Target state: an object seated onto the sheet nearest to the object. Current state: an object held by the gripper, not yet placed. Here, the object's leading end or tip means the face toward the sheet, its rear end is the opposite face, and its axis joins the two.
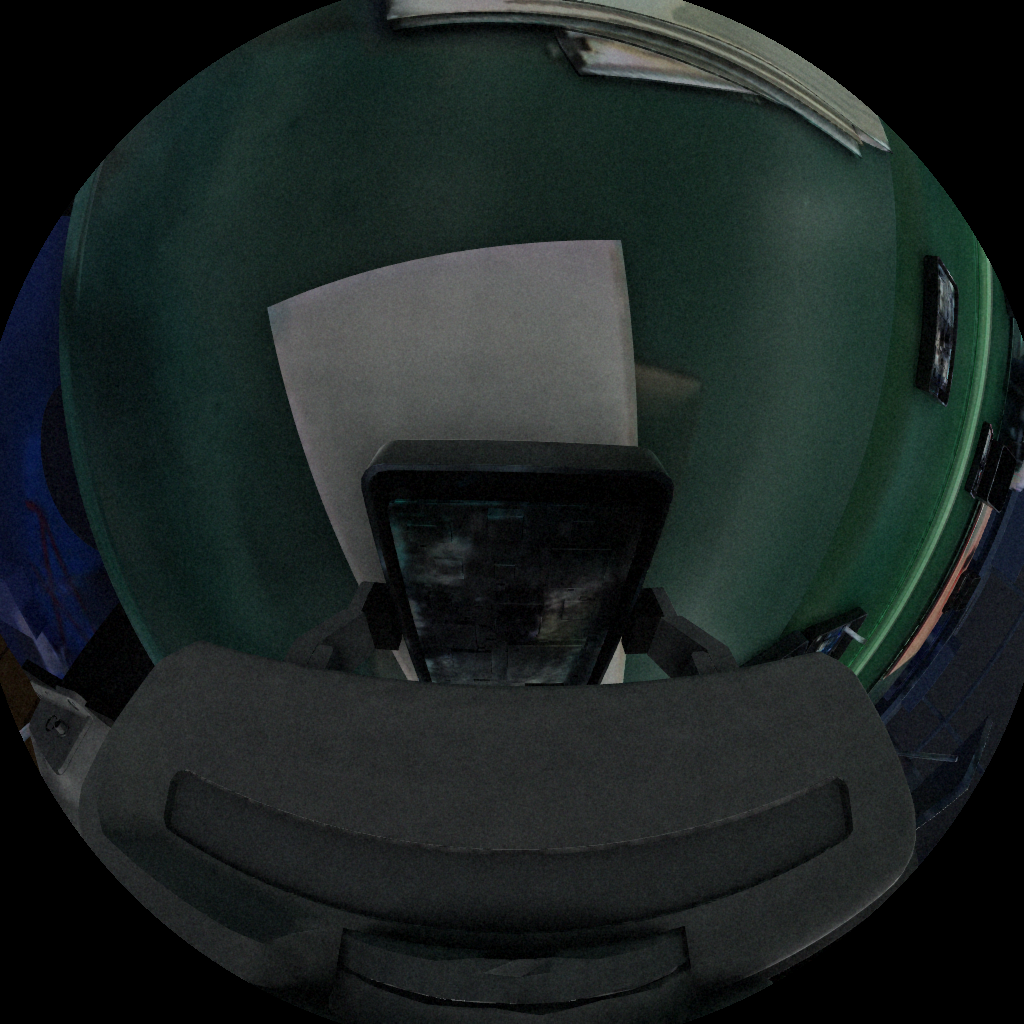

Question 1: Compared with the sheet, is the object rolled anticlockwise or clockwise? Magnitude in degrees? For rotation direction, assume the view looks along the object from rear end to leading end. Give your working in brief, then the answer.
Across its leading end, its midline runs from (410, 588) to (614, 592)
Matched to the sheet, that would run from (414, 599) to (616, 582)
So it's rolled about 9° clockwise
So: 9 deg clockwise
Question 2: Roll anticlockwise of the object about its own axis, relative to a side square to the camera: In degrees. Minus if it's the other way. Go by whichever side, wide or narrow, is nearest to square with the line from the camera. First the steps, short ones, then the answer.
Across its leading end, its midline runs from (410, 588) to (614, 592)
Square to the camera, that would run from (411, 590) to (614, 591)
So it's rolled about 1° clockwise
So: -1
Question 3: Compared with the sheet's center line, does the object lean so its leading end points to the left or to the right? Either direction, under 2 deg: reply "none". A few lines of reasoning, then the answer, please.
Leading end at (512, 592)
20 mm back along its center line: (512, 638)
If it were straight, that would be at (523, 631)
The difference has a component of 12.2 px to the left
At about 3.14 px/mm, that's 12.2 / 3.14 = 3.9 mm
Its rear end leans asin(3.9 / 20) = 11° that way, so its leading end points to the right
So: right
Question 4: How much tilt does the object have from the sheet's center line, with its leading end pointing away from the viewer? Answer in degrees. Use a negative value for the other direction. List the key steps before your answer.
If it were straight, the object would be seen about 40° from end-on
It's seen about 49° from end-on
Its rear end leans 49 - 40 = 9° away from the viewer, so its leading end points toward the viewer
So: -9
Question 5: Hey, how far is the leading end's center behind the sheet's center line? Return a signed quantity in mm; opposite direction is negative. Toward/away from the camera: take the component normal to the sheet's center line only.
-7.5
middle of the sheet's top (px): (503, 581)
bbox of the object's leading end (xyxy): [380, 437, 655, 672]
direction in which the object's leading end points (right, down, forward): [0.01, -0.60, 0.80]
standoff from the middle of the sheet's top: 17.3 mm
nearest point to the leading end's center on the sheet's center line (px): (509, 609)
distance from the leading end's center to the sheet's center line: 7.9 mm
